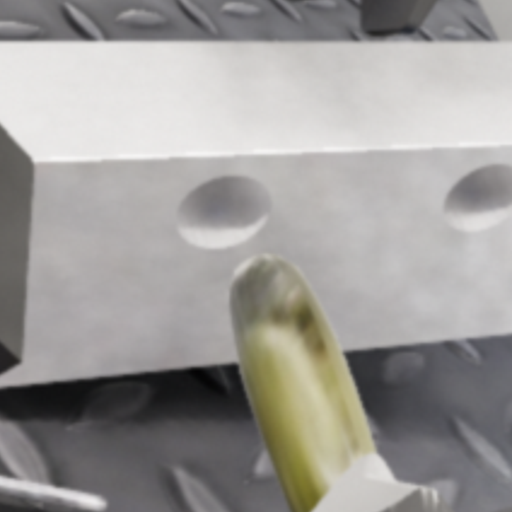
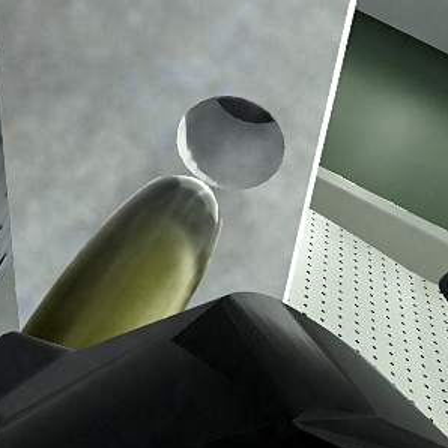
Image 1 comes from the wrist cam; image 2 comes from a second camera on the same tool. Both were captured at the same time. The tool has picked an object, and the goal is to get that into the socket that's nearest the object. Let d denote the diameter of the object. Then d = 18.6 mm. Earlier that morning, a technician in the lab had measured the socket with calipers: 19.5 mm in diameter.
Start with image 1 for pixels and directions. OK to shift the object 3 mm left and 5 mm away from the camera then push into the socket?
Not yet. That move goes the wrong way. Swing the object's rear end 9° toward the camera, pivoting on its leading end. Move the object 3 mm left and 5 mm toward the camera. Then slide it straight in.
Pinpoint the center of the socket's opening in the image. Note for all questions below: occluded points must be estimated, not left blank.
[224, 212]
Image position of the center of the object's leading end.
[258, 269]
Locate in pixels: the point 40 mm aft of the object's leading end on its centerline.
[325, 458]
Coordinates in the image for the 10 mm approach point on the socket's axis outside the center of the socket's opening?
[236, 248]
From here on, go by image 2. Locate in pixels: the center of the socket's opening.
[229, 145]
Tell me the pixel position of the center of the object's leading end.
[189, 199]
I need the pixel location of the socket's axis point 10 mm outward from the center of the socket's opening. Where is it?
[216, 173]
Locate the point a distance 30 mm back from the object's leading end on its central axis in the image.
[110, 312]
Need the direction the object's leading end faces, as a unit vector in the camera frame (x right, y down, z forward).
[0.50, -0.60, 0.62]
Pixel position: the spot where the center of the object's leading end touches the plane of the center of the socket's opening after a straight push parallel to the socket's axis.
[207, 162]
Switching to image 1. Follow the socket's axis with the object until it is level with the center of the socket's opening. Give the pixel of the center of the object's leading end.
[243, 224]
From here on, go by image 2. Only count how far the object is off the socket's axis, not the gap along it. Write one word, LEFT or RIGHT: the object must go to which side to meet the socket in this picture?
RIGHT
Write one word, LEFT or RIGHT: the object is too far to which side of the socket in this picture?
LEFT
